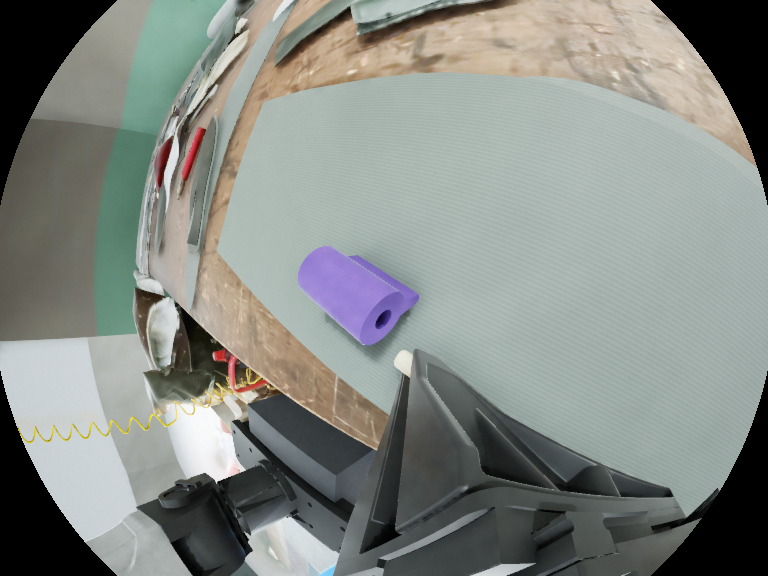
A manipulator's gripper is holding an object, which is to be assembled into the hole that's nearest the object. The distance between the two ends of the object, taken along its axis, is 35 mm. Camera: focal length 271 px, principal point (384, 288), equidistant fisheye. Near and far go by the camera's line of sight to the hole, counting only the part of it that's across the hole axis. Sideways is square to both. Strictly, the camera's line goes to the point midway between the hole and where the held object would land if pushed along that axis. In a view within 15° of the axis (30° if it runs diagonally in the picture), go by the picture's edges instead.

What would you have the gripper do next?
Shift the object 8.2 mm up in the image and 5.3 mm closer to the camera. Then push it straight in.
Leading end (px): (398, 356)
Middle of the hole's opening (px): (383, 319)
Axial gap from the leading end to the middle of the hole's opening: 13.0 mm
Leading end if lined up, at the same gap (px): (407, 337)
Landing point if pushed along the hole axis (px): (375, 337)
